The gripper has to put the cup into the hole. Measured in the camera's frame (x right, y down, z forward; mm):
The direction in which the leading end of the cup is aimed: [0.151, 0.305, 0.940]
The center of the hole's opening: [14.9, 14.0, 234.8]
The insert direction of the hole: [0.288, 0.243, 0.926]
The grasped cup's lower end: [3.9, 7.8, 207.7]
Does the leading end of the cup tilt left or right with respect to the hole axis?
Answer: Left
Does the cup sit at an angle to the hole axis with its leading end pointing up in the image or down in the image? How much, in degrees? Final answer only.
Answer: Down, 3°
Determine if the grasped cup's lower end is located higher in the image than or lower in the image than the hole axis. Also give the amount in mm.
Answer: Lower, 0.8 mm
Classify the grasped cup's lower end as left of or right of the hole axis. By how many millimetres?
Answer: Left, 2.5 mm
